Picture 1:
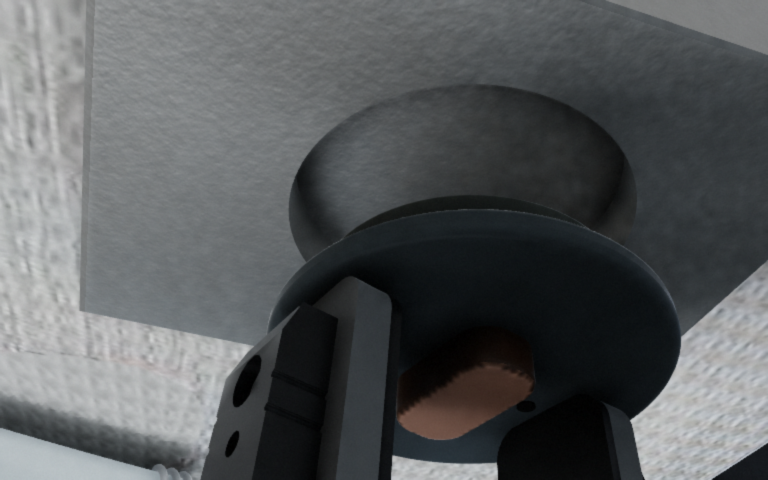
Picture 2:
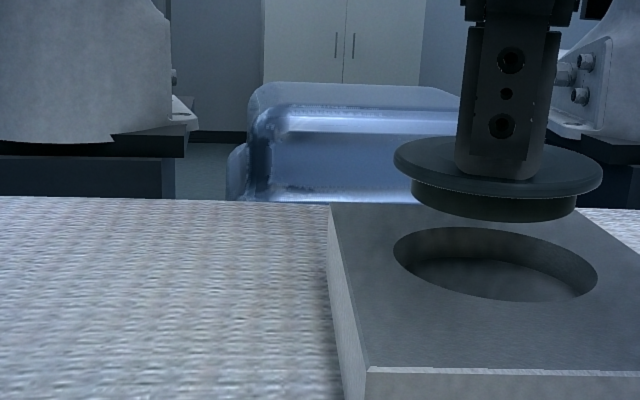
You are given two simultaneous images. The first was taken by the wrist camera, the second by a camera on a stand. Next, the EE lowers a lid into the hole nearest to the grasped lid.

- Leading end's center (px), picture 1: [465, 304]
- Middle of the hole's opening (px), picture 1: [459, 225]
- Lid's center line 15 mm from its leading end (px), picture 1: [469, 384]
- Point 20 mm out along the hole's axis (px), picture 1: [464, 313]
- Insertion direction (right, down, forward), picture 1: [0.03, -0.74, 0.67]
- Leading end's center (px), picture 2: [490, 196]
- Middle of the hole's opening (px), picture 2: [491, 259]
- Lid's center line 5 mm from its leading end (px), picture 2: [492, 181]
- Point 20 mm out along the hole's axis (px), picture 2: [500, 199]
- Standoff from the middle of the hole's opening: 21 mm
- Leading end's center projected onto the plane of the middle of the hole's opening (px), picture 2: [482, 260]
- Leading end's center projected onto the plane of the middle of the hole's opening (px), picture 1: [460, 210]
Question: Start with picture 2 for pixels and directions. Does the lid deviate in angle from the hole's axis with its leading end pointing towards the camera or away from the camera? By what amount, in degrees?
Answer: Away, 1°
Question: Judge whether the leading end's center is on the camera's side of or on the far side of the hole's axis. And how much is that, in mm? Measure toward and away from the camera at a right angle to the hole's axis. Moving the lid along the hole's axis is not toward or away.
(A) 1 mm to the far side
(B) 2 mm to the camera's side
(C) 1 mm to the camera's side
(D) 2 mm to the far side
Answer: B
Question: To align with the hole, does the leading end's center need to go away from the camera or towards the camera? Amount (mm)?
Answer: Away, 2 mm
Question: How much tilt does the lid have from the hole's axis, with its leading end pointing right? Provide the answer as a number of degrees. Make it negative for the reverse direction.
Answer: 1
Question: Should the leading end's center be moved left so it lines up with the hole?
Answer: No
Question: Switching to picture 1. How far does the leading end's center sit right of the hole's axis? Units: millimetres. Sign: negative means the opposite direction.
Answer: 0
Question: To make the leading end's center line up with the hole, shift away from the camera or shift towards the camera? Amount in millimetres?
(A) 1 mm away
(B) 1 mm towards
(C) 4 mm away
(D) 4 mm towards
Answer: C
